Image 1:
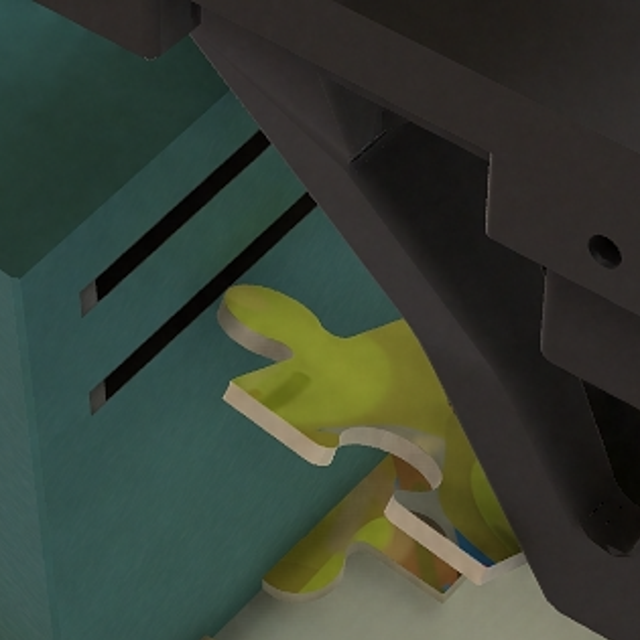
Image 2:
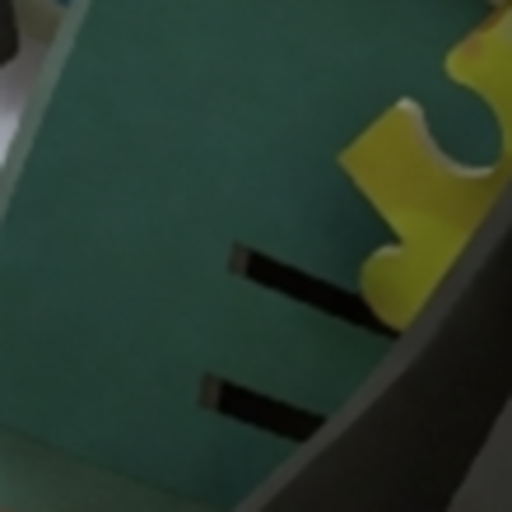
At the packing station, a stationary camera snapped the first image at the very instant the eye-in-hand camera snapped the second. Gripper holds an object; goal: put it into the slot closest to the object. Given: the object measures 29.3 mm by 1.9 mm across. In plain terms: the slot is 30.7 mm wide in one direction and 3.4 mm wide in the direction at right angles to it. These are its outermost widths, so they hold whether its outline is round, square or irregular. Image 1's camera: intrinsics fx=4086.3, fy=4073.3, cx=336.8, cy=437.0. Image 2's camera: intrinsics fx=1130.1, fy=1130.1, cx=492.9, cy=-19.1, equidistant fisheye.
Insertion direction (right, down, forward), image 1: [-0.76, -0.54, 0.36]
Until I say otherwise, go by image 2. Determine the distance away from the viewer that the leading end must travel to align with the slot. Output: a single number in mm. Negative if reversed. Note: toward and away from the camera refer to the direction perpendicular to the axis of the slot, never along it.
-0.4
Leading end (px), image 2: (379, 307)
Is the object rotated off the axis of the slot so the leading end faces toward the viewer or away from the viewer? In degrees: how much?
Toward, 1 deg
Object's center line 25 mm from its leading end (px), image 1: (440, 445)
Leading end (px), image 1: (230, 294)
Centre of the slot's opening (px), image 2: (374, 317)
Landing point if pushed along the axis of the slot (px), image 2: (373, 311)
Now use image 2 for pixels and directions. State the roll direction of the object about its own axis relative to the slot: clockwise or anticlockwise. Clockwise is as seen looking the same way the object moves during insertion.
Clockwise
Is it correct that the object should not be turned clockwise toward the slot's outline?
Yes
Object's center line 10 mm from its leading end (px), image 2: (432, 269)
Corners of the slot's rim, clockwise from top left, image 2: (250, 249), (491, 350), (489, 376), (244, 276)
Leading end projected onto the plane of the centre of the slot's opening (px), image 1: (220, 287)
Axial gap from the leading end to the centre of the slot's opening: 1.2 mm
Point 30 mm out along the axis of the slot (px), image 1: (473, 463)
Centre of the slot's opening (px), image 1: (218, 285)
